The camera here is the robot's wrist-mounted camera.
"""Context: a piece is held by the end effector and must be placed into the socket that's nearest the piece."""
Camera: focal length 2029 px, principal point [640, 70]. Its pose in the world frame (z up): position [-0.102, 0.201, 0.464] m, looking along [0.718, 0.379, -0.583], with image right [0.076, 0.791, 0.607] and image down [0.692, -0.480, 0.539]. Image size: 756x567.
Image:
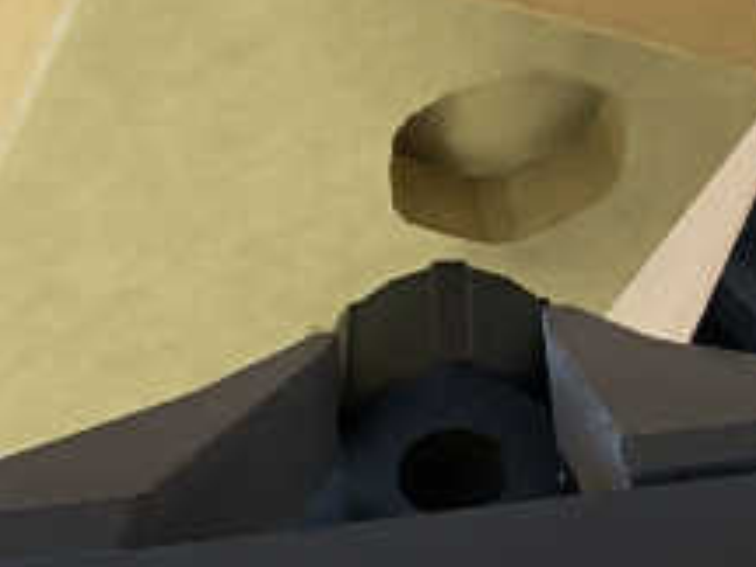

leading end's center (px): [448, 354]
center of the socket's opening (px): [509, 159]
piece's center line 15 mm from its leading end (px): [453, 466]
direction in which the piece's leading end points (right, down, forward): [-0.11, -0.49, 0.86]
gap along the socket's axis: 0.0202 m
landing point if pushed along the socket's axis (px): [413, 187]
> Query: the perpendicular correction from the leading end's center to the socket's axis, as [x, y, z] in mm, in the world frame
[-0.9, 8.7, 3.9]
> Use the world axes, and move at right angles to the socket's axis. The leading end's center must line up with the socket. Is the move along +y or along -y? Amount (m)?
+y, 0.0087 m
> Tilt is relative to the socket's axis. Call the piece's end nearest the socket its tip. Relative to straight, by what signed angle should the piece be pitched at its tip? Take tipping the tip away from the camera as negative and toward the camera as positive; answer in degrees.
+16.0°
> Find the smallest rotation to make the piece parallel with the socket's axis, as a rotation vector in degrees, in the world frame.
[-6, 14, 6]
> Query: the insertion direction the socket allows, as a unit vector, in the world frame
[0.00, 0.41, -0.91]
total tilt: 16.8°
